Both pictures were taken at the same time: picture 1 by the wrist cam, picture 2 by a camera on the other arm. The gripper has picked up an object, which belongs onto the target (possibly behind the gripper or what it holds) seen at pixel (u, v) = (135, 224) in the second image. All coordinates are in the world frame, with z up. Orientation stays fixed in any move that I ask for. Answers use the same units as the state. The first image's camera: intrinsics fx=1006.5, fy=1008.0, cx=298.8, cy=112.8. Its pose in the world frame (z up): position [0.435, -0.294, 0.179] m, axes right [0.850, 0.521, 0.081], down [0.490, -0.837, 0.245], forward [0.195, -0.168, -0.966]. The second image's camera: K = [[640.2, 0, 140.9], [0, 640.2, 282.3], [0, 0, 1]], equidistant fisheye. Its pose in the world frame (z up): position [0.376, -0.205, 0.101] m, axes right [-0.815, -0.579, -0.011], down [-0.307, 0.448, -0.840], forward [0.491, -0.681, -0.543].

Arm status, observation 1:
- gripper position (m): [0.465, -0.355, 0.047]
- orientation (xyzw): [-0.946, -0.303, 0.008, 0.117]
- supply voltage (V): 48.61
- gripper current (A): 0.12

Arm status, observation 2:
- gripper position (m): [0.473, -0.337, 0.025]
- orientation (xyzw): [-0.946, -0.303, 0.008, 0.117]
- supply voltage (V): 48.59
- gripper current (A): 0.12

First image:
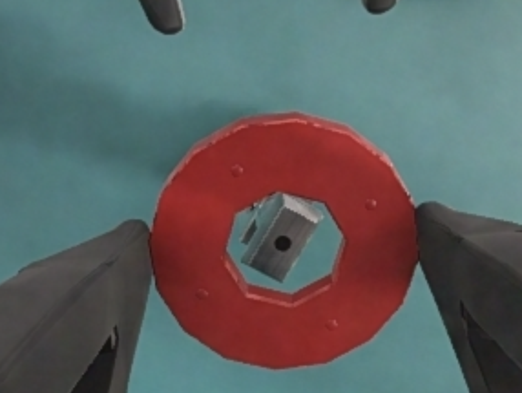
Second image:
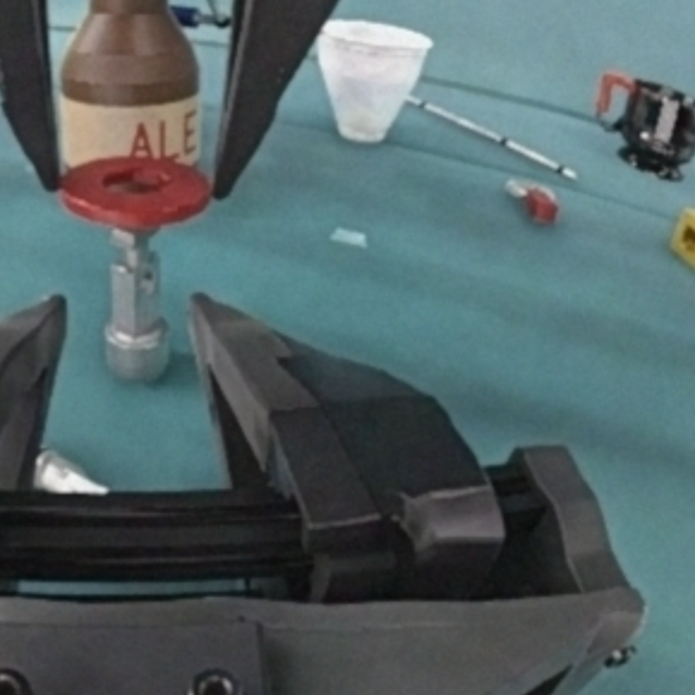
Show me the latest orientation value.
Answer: [-0.946, -0.303, 0.008, 0.117]
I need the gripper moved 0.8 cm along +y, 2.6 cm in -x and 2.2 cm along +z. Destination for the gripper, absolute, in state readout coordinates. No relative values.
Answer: [0.447, -0.329, 0.047]
